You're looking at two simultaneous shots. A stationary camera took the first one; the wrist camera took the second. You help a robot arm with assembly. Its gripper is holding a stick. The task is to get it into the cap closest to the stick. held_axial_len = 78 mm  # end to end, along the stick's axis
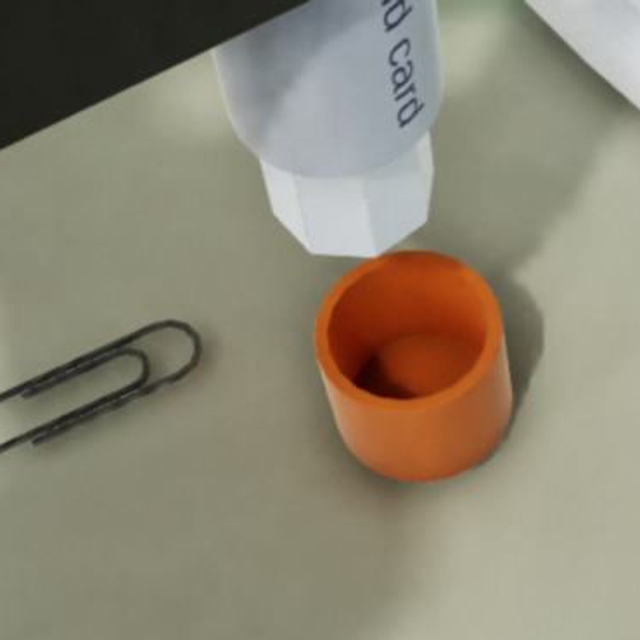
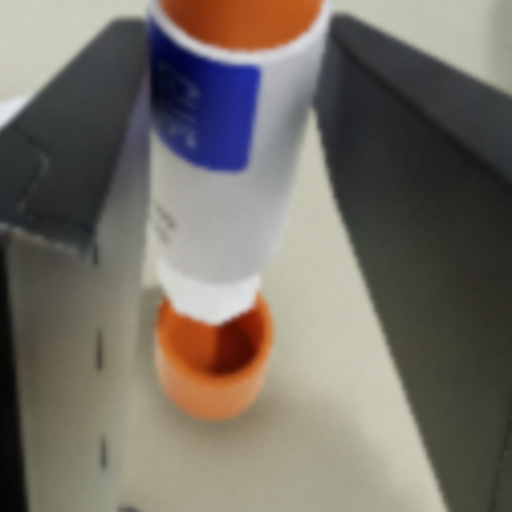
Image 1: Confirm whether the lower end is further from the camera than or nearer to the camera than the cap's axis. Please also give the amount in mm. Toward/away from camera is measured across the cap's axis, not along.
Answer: Further, 1.9 mm

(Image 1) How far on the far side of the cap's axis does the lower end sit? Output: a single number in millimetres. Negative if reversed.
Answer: +1.9

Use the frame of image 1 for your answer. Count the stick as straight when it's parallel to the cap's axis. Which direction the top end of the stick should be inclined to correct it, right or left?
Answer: It should be inclined to the left.

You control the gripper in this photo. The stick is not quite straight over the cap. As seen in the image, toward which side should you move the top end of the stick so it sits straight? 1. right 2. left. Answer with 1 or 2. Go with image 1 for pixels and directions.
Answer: 2

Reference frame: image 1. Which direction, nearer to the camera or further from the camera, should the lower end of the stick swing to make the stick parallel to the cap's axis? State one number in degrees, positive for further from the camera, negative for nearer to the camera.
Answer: -1
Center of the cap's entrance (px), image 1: (407, 328)
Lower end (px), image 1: (353, 190)
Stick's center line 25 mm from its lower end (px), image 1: (324, 32)
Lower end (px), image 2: (209, 273)
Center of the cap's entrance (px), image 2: (214, 325)
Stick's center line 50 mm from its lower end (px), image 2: (230, 76)
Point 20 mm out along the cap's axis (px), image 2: (219, 275)
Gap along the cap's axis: 25.4 mm
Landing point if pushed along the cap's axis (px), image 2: (204, 337)
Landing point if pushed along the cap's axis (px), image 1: (384, 319)
